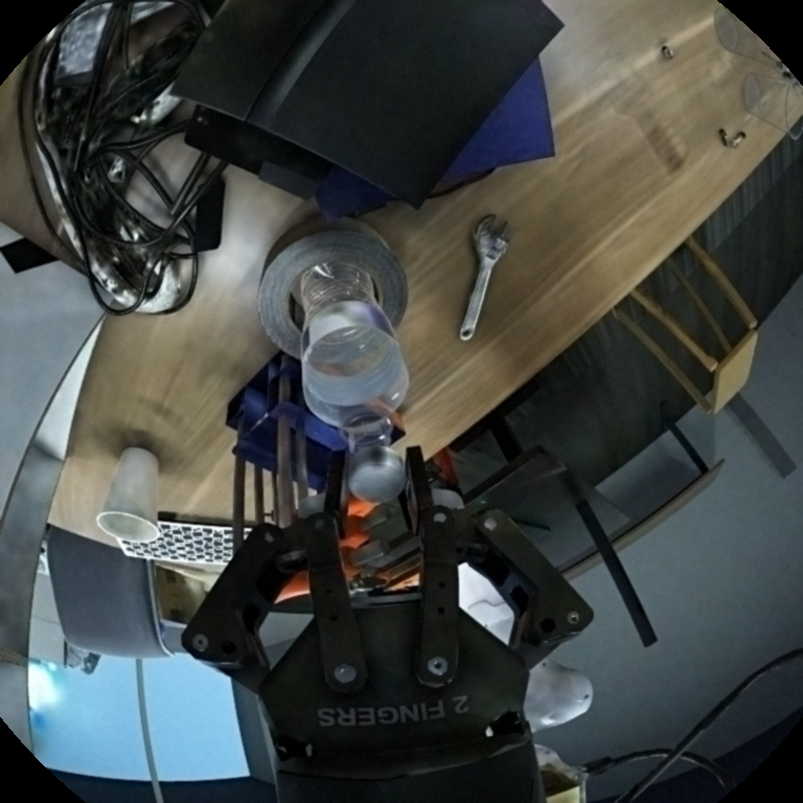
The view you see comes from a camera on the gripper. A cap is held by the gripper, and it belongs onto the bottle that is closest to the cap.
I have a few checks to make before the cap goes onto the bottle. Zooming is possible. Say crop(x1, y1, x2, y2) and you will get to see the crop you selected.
crop(320, 400, 430, 510)
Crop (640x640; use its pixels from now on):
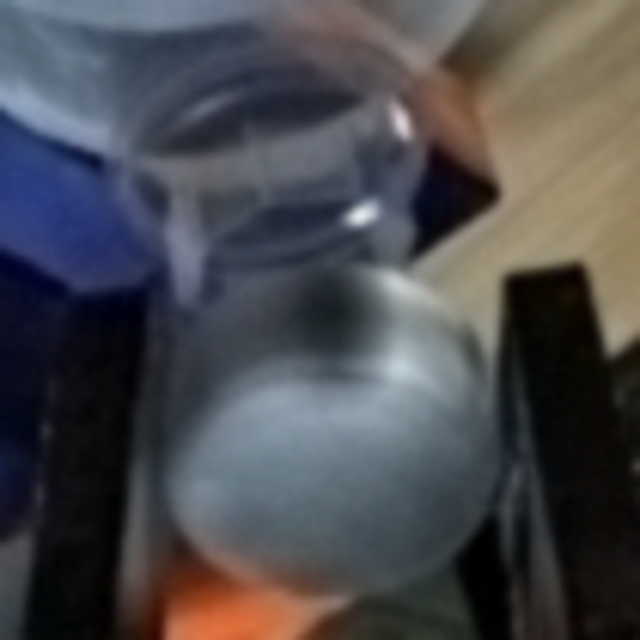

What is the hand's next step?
Swing the cap's back end 8° right and 16° to the far side, pivoting on its leading end. Move the cap 3.5 mm to the far side. Then guide it straight on.

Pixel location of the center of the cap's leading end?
(328, 391)

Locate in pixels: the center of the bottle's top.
(299, 268)

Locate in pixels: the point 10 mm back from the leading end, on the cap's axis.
(332, 475)

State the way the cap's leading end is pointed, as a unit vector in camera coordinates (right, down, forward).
[-0.09, -0.51, 0.86]

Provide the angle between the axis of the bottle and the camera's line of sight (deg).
53

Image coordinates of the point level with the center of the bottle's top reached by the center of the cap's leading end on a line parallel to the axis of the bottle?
(290, 246)

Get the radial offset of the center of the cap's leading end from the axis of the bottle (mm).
3.5
